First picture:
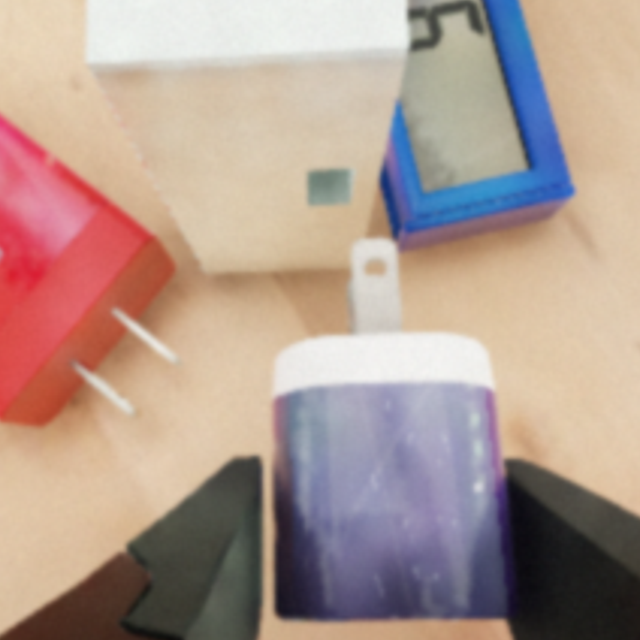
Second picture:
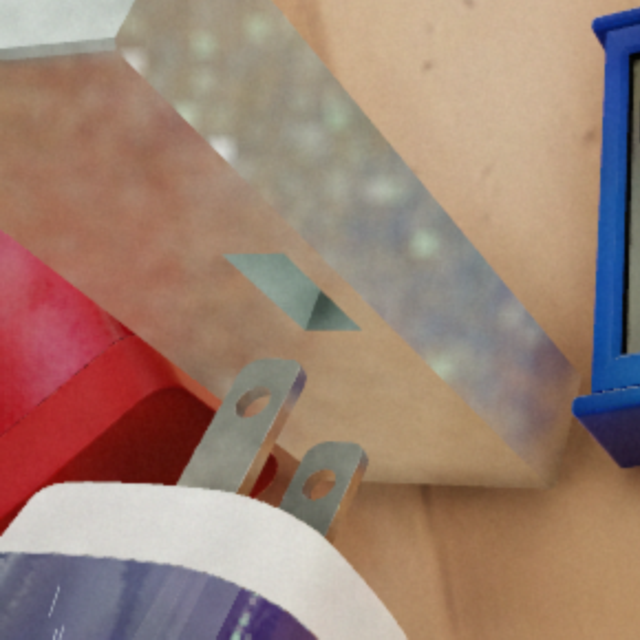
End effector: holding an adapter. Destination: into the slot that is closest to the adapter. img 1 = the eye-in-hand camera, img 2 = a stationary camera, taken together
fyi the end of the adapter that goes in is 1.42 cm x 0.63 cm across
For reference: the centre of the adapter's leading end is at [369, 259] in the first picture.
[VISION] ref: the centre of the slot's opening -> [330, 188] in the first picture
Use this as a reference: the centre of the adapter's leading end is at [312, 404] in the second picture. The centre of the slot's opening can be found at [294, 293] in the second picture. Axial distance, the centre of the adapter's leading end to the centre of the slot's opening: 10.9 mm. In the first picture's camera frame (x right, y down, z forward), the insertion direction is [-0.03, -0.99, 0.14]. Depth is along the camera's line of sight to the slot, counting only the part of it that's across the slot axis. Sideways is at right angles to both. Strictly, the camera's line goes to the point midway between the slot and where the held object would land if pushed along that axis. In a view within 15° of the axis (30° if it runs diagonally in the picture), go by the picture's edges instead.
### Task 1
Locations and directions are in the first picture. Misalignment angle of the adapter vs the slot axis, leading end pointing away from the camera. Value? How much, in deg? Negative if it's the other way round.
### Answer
10

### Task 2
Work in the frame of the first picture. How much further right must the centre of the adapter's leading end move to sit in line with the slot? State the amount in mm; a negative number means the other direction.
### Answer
-5.5

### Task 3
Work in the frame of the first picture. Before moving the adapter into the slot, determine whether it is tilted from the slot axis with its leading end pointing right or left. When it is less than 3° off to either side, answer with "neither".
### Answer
neither

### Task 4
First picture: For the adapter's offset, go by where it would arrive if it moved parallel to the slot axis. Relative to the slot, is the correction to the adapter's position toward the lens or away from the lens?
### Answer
Toward the lens
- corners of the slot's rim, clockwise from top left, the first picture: [306, 170], [355, 168], [350, 204], [307, 206]
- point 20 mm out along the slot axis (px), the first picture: [335, 318]
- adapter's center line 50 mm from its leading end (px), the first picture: [390, 609]
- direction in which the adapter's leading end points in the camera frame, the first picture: [-0.01, -0.95, 0.30]
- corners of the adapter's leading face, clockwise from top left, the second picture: [247, 356], [306, 357], [374, 450], [319, 448]
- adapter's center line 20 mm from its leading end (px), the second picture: [209, 611]
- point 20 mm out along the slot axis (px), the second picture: [217, 493]
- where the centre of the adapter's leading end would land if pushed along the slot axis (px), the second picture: [350, 300]
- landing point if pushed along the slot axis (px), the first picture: [366, 189]
